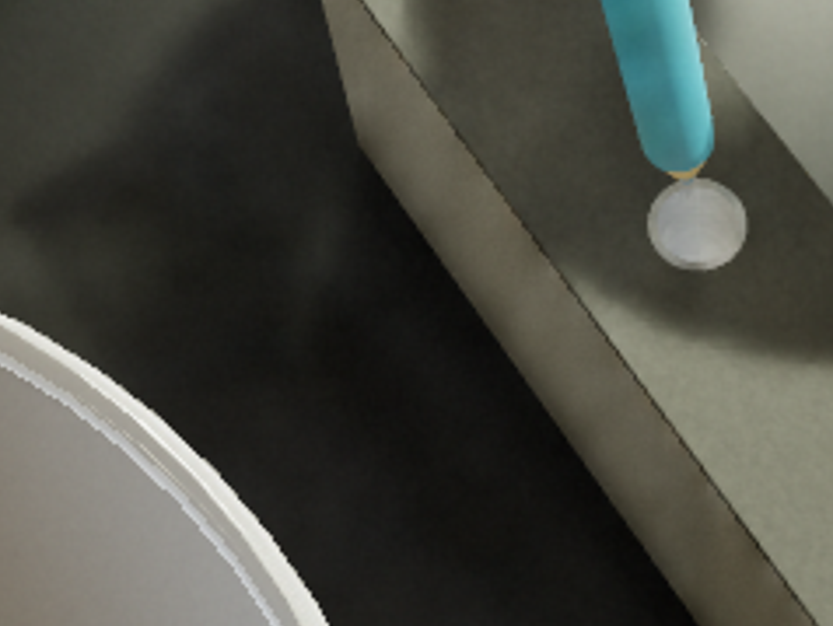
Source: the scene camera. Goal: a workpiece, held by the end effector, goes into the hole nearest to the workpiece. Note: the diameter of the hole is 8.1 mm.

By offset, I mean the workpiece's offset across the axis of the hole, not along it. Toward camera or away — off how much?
3.9 mm away from the camera.

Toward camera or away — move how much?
3.9 mm toward the camera.

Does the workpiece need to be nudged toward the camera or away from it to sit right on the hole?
Toward it

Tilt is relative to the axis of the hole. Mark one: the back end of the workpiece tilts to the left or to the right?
left

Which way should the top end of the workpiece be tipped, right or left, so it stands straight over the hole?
It should be tipped right.

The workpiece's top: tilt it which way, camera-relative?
Away from the camera.

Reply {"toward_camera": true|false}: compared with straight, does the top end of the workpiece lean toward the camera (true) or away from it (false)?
{"toward_camera": true}

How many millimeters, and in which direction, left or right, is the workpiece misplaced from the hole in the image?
1.0 mm, left
